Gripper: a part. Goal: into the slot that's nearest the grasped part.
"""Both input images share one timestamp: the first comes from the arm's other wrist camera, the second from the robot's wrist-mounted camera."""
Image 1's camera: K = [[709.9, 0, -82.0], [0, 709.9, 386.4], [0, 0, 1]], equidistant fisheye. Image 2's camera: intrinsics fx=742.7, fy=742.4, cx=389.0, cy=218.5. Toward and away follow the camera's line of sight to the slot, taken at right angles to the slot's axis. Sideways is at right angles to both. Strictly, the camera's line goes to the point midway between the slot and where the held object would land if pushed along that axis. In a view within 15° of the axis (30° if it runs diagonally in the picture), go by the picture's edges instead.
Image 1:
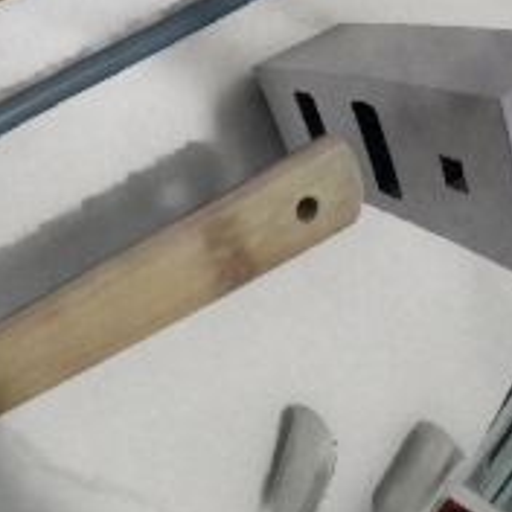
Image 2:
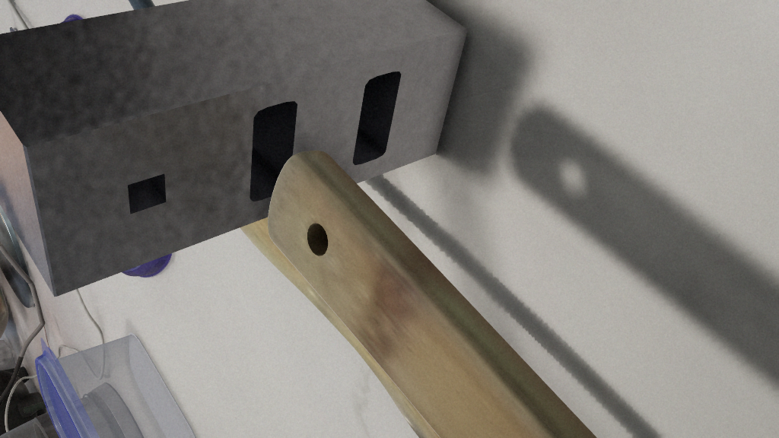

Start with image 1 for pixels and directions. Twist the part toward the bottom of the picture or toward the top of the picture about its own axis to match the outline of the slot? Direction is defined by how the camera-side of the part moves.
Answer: Up

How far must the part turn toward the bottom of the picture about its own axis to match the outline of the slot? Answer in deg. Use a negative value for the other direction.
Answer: -12.6

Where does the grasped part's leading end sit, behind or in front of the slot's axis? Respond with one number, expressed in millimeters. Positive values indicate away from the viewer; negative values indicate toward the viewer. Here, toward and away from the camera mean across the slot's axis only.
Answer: -3.4

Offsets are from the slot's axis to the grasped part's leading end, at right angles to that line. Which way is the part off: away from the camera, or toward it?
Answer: toward

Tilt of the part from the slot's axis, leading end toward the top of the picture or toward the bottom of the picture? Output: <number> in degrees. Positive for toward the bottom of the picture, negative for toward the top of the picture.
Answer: 0.0

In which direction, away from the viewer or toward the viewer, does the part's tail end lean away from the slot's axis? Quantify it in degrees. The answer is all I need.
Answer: 0.7° toward

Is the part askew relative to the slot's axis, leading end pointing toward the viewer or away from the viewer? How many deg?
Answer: 0.7° away
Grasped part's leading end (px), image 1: [353, 170]
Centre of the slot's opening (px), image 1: [377, 150]
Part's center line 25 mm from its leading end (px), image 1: [280, 211]
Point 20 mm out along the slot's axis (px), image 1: [322, 181]
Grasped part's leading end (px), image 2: [285, 185]
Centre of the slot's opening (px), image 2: [272, 153]
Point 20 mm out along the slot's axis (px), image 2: [319, 201]
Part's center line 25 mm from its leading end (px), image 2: [347, 253]
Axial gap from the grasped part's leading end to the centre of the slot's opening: 11.5 mm
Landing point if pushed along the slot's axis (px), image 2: [259, 157]
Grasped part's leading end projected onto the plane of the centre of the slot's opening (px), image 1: [385, 152]

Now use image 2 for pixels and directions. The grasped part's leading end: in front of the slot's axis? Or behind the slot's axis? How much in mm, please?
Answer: 2.0 mm in front
